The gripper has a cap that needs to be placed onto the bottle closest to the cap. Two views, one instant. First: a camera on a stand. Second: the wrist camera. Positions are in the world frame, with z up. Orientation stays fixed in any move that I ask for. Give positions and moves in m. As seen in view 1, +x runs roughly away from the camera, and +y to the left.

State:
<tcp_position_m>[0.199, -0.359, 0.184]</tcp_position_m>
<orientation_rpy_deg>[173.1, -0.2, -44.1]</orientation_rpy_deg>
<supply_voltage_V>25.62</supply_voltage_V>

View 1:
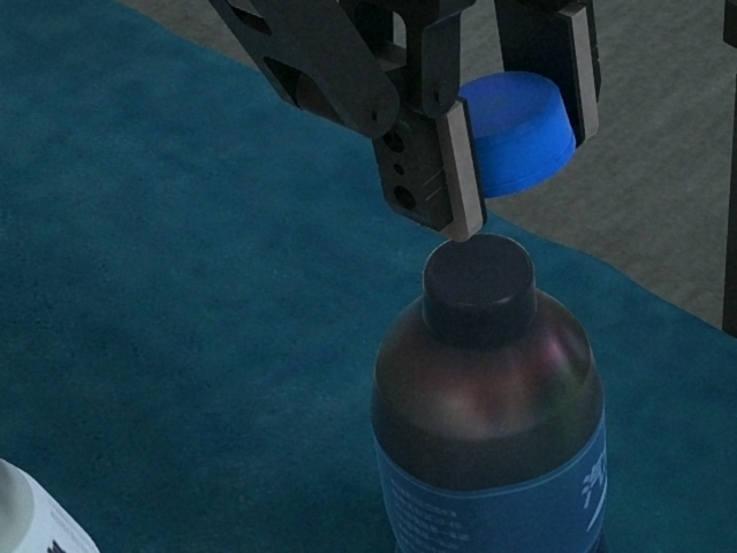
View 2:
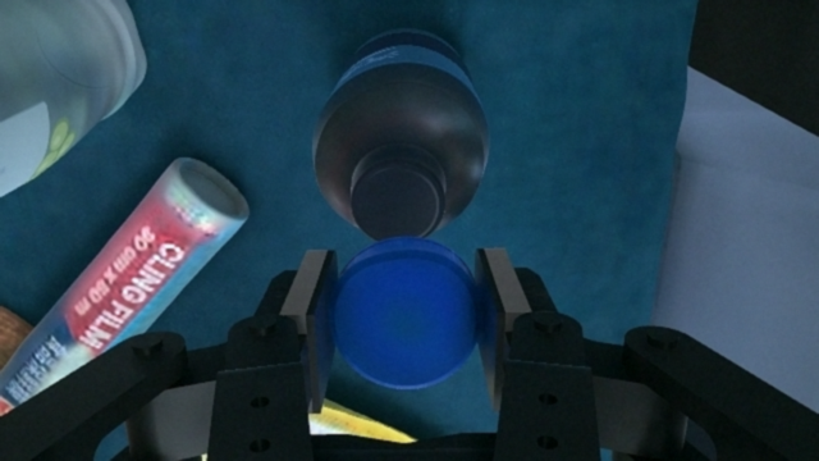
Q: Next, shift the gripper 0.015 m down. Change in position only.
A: [0.000, 0.000, -0.015]
